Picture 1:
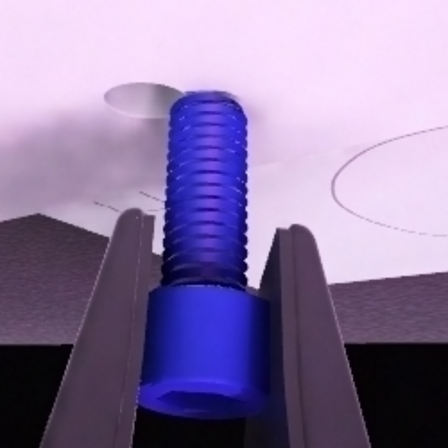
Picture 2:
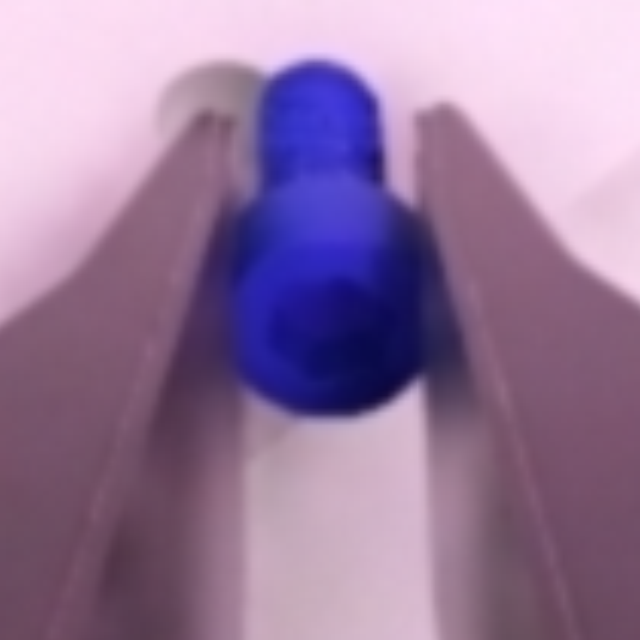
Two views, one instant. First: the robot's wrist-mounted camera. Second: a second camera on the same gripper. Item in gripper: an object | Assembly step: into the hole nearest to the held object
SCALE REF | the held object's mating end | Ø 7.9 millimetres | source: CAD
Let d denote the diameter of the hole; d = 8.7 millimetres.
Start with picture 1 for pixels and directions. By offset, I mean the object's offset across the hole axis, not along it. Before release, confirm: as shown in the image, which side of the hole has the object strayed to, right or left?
Right

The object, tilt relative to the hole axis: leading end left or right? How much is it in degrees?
0°

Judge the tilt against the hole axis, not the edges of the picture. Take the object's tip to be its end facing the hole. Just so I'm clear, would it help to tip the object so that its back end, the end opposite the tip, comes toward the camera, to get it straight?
No
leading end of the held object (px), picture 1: (208, 113)
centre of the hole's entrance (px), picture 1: (146, 101)
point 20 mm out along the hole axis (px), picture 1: (133, 299)
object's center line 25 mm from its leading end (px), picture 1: (202, 367)
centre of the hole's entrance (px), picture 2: (223, 119)
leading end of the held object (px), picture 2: (319, 112)
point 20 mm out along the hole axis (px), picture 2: (226, 305)
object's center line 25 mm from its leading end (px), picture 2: (329, 305)
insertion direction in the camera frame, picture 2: [-0.02, -0.61, 0.79]
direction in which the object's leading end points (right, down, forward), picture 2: [-0.01, -0.50, 0.87]
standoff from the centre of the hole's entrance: 1.3 mm
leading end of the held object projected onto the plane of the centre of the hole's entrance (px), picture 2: (318, 101)
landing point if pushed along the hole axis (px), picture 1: (208, 102)
